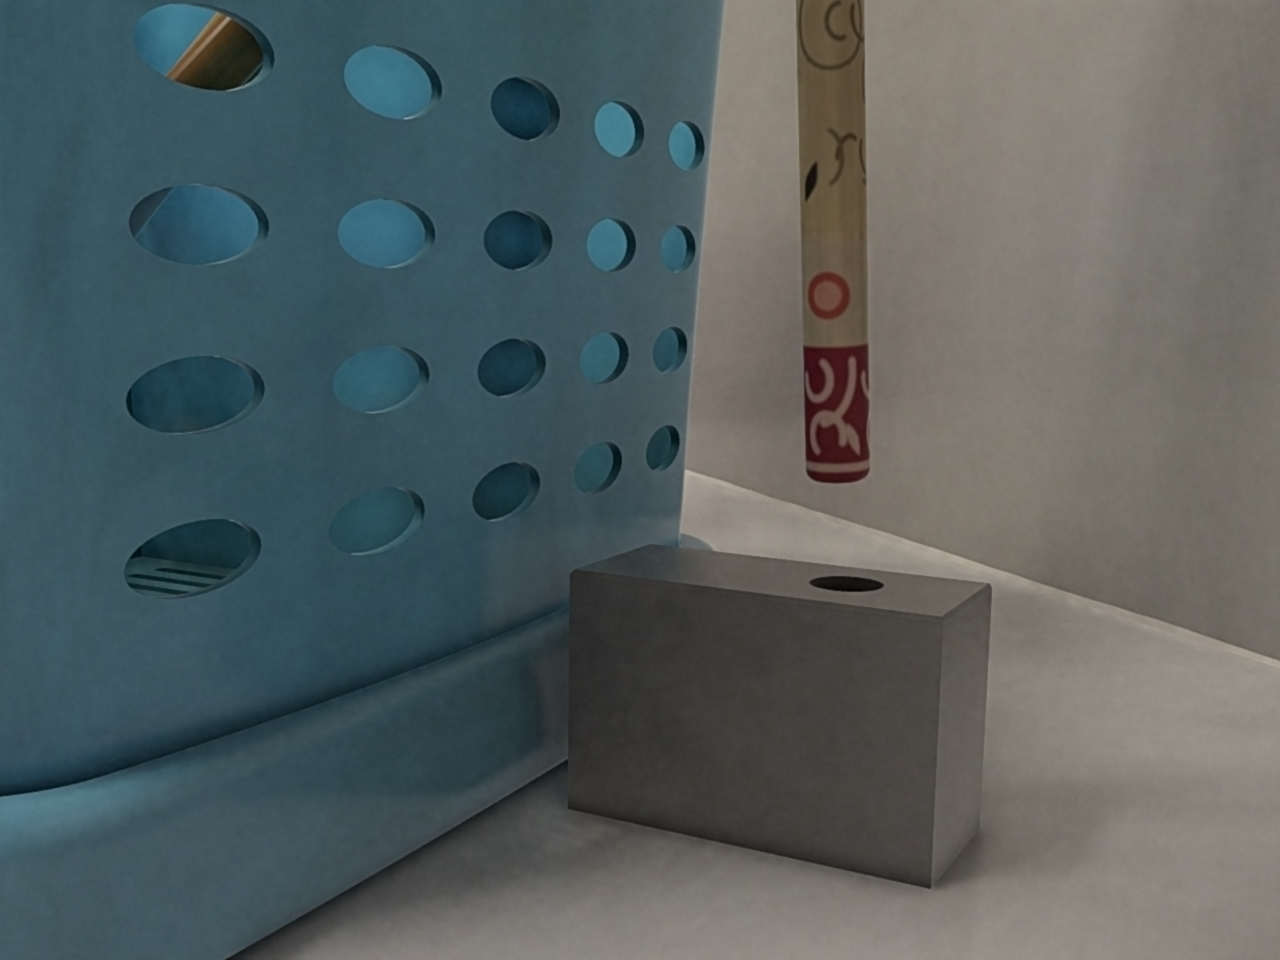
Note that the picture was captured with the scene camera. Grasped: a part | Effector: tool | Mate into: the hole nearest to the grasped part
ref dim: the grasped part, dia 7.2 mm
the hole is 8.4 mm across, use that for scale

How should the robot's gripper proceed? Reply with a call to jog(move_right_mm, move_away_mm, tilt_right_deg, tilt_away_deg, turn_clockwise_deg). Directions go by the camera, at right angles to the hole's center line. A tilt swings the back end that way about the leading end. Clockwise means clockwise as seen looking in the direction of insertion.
jog(1.4, -1.0, 3, 3, 0)
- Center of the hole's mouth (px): [846, 583]
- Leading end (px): [838, 479]
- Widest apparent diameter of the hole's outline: 75 px
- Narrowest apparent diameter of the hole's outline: 16 px
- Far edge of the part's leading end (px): [838, 473]
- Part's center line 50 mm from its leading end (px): [830, 24]
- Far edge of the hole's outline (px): [846, 576]
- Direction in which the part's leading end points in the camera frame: [0.04, 0.98, 0.18]
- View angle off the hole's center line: 77.9 degrees
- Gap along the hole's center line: 11.9 mm
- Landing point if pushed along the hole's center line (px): [834, 581]
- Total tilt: 4.0 degrees
